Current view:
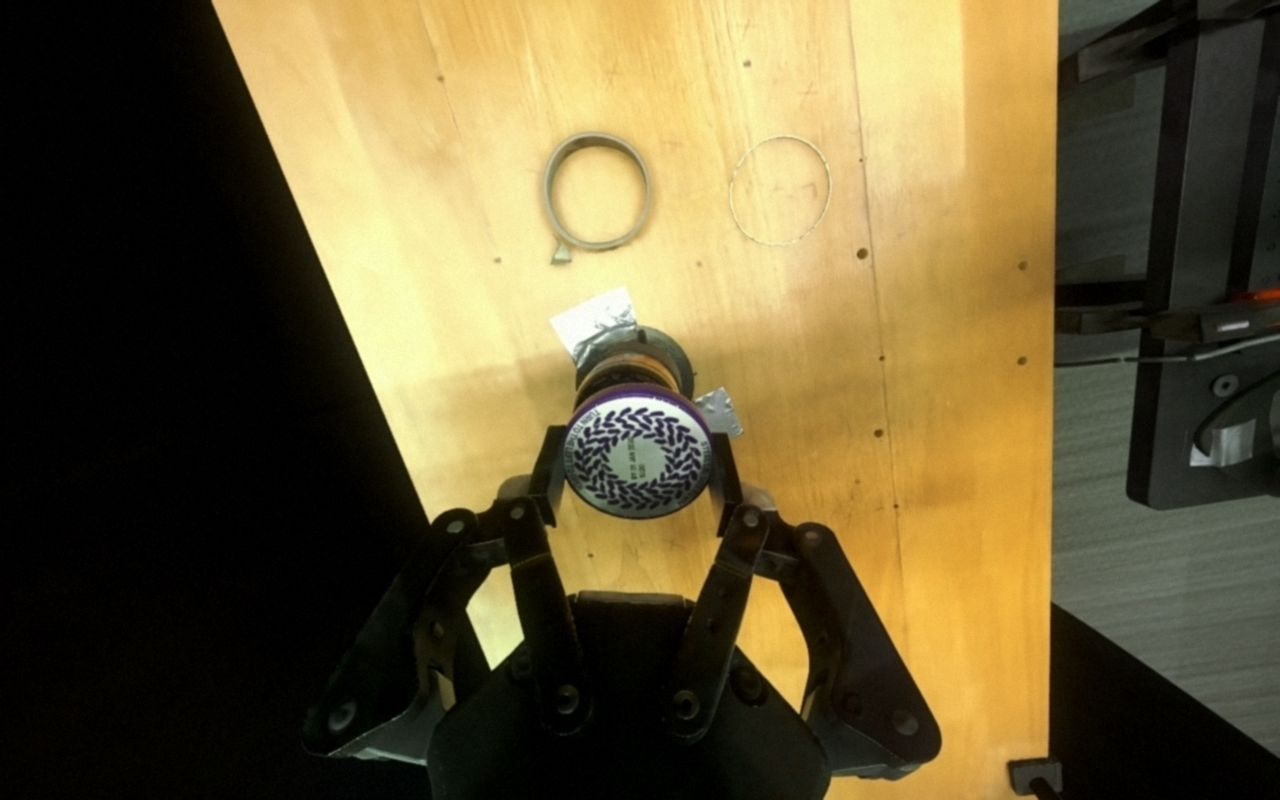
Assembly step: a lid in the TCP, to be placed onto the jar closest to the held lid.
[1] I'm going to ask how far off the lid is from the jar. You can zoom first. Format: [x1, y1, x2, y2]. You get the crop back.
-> [520, 260, 800, 540]
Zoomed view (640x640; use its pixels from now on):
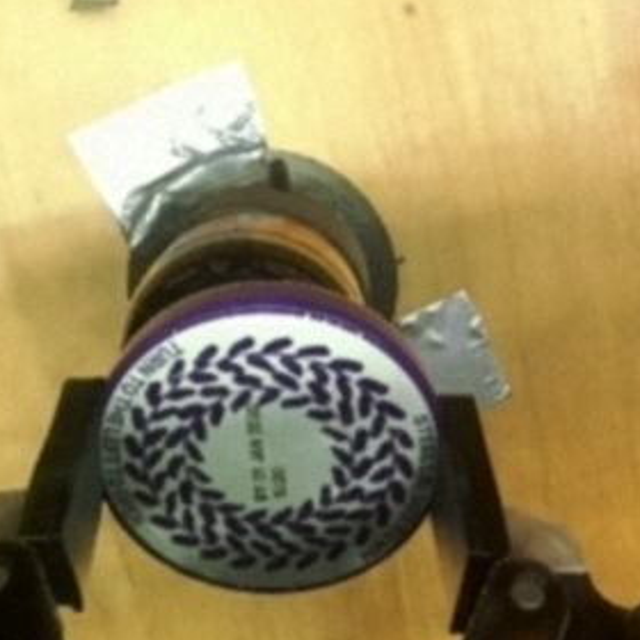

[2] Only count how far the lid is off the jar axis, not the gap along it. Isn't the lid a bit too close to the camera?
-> Yes

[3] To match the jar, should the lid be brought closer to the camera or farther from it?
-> Farther

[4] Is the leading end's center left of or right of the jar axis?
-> Right

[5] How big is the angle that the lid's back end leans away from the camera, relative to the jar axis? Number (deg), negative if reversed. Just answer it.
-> 13.2

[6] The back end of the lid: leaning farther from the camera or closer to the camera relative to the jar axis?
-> Farther

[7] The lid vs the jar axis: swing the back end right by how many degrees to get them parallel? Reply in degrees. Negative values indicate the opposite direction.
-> -2.1
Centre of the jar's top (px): [237, 391]
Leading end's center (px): [269, 432]
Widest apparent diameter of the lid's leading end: 338 px
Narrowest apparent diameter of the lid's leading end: 281 px
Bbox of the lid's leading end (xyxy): [101, 279, 439, 561]
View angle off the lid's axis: 34.5°
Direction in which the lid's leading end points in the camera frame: [0.02, -0.45, 0.89]
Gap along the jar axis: 41 mm
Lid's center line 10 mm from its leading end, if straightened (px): [267, 452]
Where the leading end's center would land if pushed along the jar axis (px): [274, 371]
